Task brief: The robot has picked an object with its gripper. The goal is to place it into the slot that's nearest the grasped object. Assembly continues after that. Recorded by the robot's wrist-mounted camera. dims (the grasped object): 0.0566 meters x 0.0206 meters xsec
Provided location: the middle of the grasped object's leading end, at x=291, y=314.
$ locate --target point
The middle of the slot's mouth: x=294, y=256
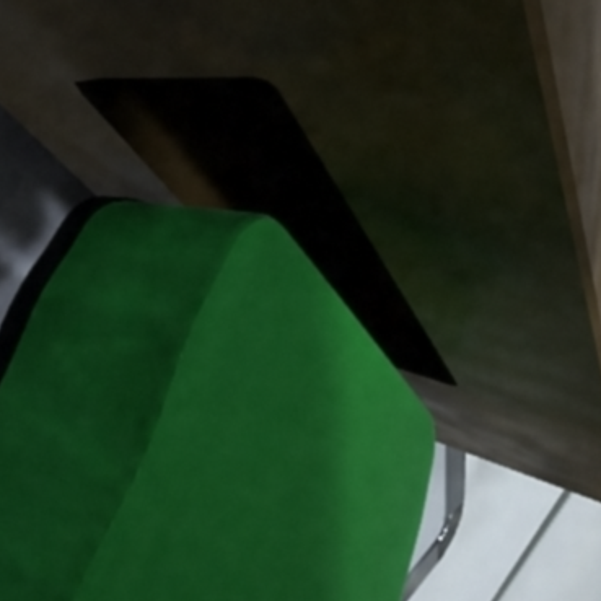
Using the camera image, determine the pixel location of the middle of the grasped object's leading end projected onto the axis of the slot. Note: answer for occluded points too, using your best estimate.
x=280, y=288

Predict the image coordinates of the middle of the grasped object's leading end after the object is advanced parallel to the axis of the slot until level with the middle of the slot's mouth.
x=303, y=284

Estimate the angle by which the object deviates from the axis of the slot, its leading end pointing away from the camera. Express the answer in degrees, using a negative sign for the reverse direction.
1

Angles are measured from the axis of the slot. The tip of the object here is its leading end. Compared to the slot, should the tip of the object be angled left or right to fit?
Right.

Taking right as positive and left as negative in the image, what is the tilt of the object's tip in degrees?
-2°

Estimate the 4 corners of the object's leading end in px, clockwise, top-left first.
x=92, y=176, x=273, y=200, x=441, y=419, x=300, y=376

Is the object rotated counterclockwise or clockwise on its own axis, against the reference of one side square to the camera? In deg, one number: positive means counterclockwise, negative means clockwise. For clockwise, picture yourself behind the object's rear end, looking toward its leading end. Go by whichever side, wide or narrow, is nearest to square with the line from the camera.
31

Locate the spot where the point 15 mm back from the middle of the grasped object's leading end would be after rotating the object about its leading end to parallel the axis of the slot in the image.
x=233, y=455

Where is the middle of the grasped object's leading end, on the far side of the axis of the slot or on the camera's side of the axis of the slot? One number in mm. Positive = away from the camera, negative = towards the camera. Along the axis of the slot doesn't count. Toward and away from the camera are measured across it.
7.6

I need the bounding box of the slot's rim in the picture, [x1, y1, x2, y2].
[60, 70, 460, 388]

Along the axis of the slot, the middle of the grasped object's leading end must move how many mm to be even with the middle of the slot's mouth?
3.6 mm
